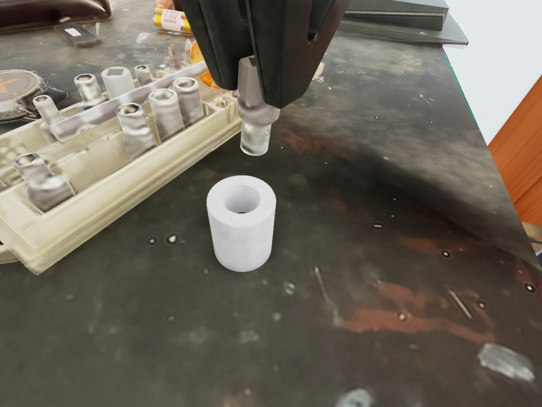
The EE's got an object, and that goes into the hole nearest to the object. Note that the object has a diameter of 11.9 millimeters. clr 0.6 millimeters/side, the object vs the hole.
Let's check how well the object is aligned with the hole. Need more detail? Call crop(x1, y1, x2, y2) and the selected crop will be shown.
crop(190, 70, 410, 290)
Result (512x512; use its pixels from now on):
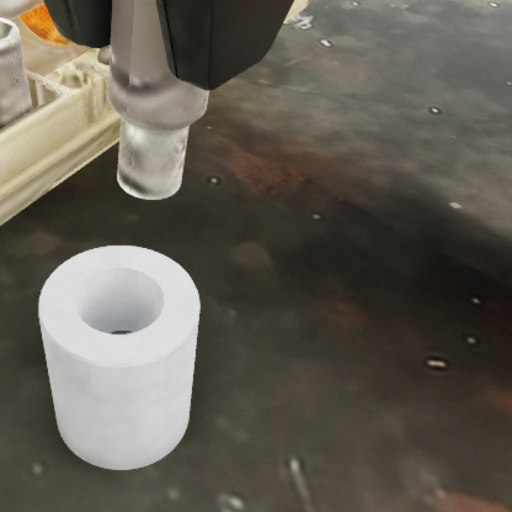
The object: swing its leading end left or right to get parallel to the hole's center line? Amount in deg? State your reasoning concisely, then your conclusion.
Leading end at (148, 182)
10 mm back along its center line: (156, 112)
If it were straight, that would be at (149, 116)
The difference has a component of 6.7 px right
At about 8.24 px/mm, that's 6.7 / 8.24 = 0.8 mm
Its top leans asin(0.8 / 10) = 5° that way, so its leading end points left
=> Right, 5°
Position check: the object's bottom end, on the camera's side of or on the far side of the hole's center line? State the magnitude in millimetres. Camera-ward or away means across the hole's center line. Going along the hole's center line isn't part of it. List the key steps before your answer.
Leading end at (148, 182), hole at (119, 299)
Gap along the axis ≈ 18.1 mm
Pushed straight in, it lands at (147, 278)
Its miss has a component of 21.1 px away from the camera
Scale that way ≈ 4.88 px/mm
Offset = 21.1 / 4.88 = 4.3 mm
=> Far side, 4.3 mm
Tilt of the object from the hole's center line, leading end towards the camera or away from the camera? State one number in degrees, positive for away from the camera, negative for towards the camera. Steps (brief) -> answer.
If it were straight, the object would be seen about 52° from end-on
It's seen about 58° from end-on
Its top leans 58 - 52 = 6° away from the camera, so its leading end points towards the camera
=> -6
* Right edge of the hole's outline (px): (164, 299)
